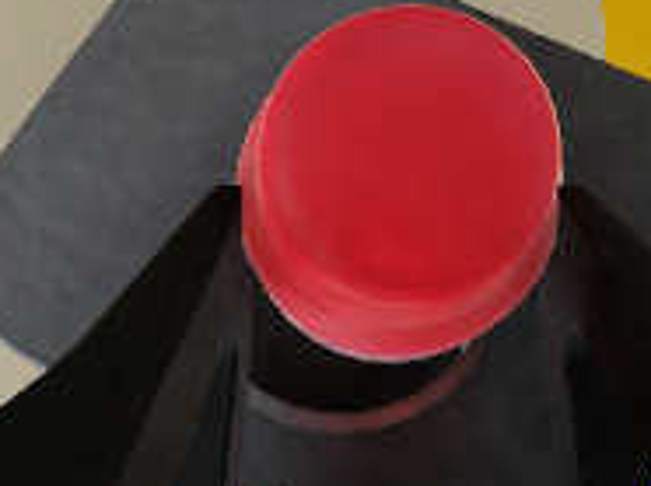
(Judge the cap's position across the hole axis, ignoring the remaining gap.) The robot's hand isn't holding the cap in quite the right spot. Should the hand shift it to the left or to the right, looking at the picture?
It should shift it to the left.
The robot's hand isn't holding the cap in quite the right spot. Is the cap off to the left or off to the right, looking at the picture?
It's off to the right.
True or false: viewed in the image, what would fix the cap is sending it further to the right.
False
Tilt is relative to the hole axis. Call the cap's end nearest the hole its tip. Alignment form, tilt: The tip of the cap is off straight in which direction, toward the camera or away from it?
The tip is off straight by 8° away from the camera.
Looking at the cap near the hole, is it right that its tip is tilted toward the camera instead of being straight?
No
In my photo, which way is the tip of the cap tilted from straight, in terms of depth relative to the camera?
Away from the camera
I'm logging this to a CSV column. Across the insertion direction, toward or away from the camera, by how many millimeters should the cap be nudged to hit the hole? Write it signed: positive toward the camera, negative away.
5.3
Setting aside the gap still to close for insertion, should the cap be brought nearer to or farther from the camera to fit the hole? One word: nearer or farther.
nearer
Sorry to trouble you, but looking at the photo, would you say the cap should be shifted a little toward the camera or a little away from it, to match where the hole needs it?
toward
